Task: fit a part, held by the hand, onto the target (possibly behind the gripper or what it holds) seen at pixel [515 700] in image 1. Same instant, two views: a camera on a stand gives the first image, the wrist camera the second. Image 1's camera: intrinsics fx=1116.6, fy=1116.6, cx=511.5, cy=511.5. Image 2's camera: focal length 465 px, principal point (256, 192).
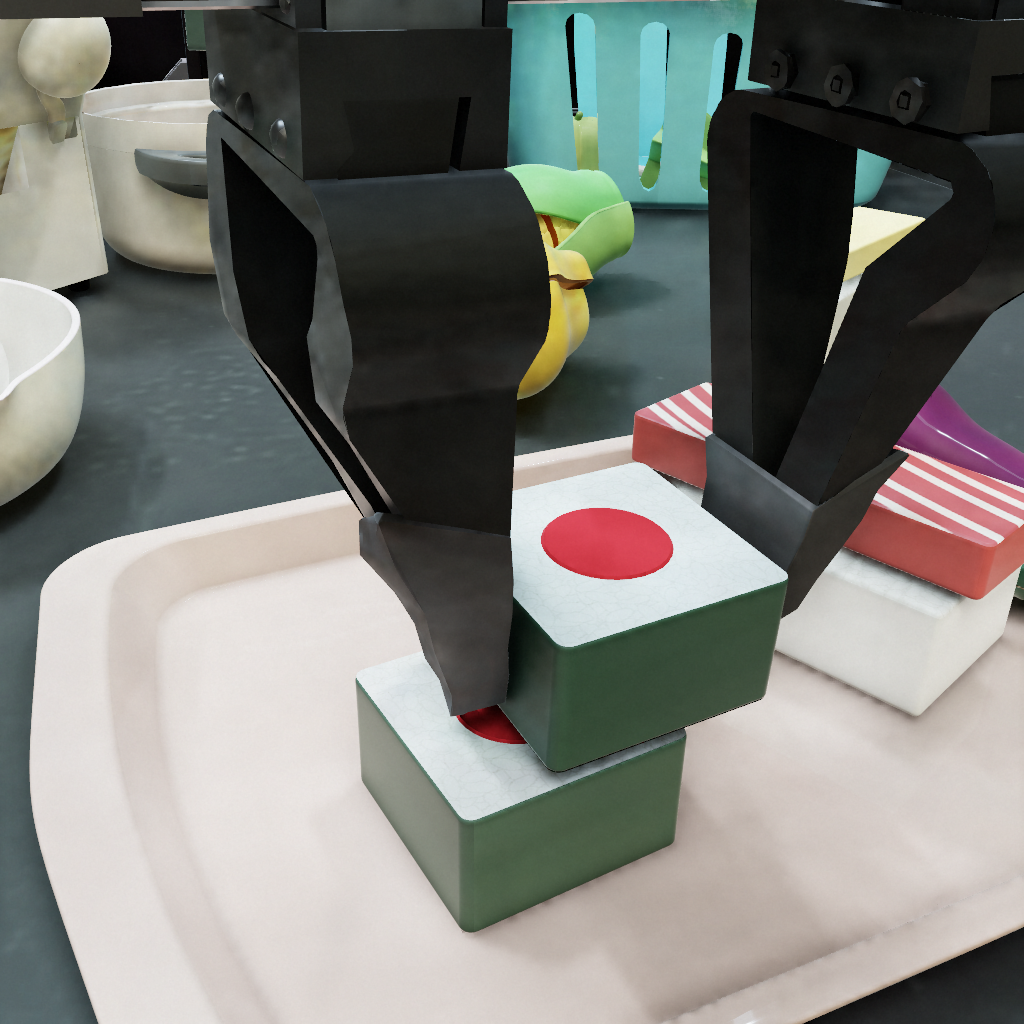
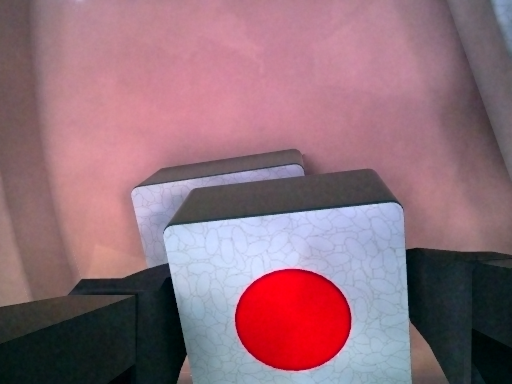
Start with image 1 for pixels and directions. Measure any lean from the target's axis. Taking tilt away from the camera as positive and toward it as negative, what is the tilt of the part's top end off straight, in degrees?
-2.5°
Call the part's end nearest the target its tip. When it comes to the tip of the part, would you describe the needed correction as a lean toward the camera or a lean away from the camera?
Toward
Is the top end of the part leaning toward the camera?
Yes
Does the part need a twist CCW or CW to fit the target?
It needs a 1.6° twist CCW.
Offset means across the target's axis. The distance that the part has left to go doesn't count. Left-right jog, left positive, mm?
11.6 mm
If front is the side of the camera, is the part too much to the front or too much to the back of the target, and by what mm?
Too much to the back, 6.1 mm.
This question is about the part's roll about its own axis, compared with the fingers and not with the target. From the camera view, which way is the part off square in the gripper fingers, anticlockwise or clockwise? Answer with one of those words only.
anticlockwise
